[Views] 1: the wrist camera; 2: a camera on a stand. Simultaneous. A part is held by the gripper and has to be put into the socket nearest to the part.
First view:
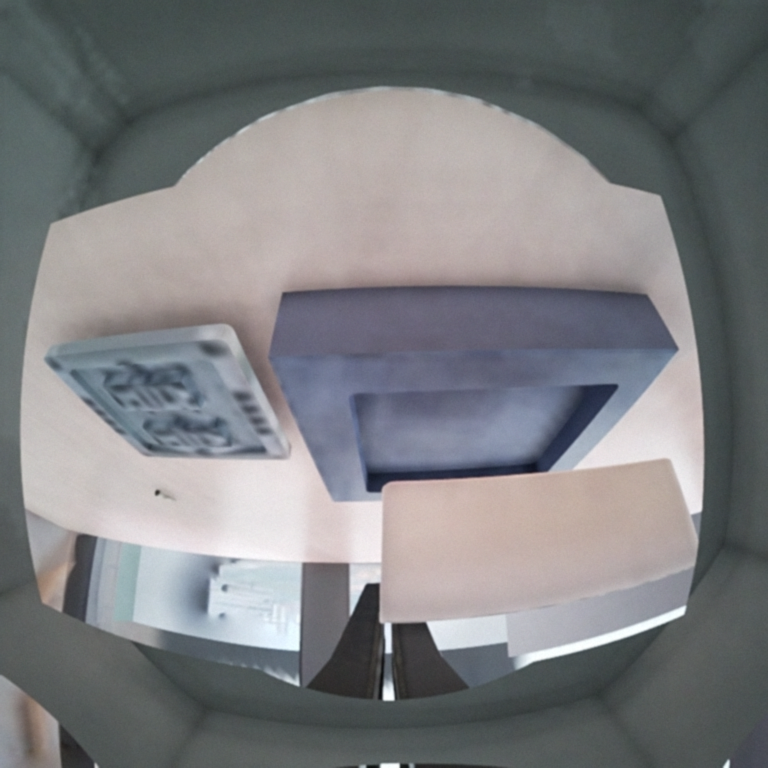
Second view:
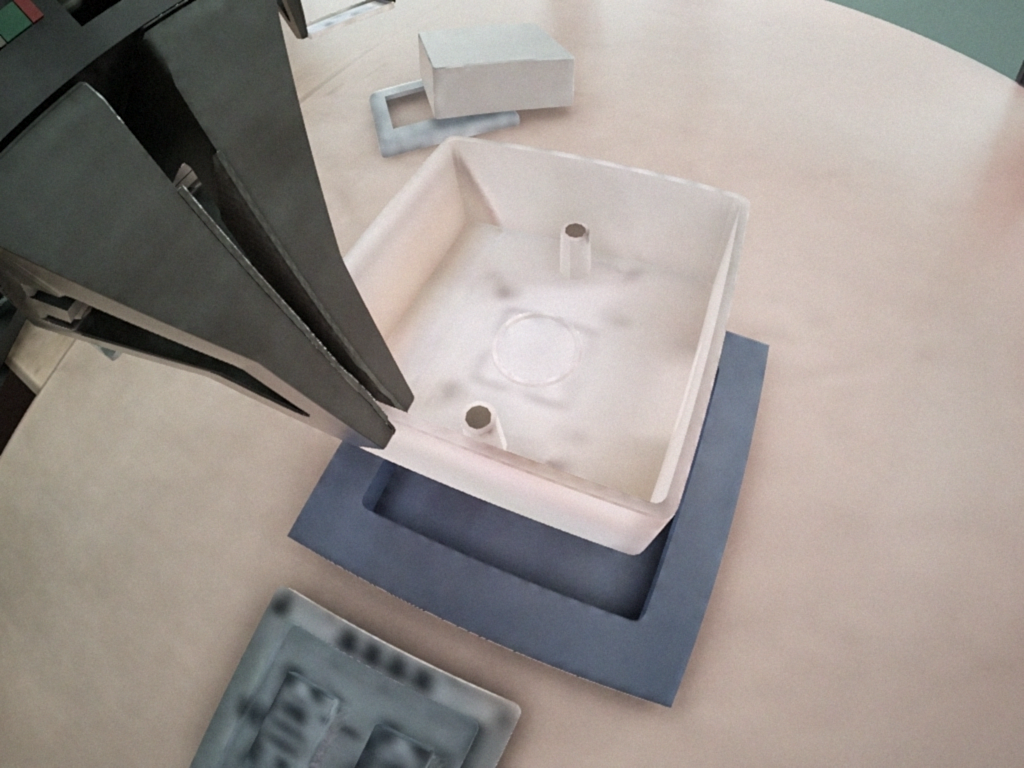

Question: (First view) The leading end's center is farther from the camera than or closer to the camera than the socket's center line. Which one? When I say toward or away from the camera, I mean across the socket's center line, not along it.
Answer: Closer
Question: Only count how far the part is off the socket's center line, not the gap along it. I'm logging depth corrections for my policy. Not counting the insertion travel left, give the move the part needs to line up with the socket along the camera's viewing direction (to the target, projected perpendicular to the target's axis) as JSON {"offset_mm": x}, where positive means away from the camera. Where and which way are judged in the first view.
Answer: {"offset_mm": 4.5}
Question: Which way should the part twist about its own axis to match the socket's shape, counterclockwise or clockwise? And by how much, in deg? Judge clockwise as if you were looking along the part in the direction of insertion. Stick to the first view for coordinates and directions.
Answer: 0.0°
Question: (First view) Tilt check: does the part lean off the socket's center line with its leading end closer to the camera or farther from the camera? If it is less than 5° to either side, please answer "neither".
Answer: neither
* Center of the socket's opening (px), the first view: (472, 451)
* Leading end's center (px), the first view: (507, 517)
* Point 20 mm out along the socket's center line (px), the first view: (479, 500)
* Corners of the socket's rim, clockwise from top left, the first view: (347, 393), (621, 383), (538, 481), (366, 492)
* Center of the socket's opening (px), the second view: (551, 433)
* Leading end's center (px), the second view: (536, 352)
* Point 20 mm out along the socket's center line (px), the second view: (550, 400)
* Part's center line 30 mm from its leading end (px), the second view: (529, 274)
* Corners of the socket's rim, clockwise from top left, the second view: (483, 291), (720, 364), (641, 623), (358, 505)
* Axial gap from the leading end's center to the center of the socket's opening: 29.1 mm
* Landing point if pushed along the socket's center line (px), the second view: (540, 405)
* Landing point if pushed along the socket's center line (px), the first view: (495, 443)
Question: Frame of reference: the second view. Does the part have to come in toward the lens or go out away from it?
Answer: in
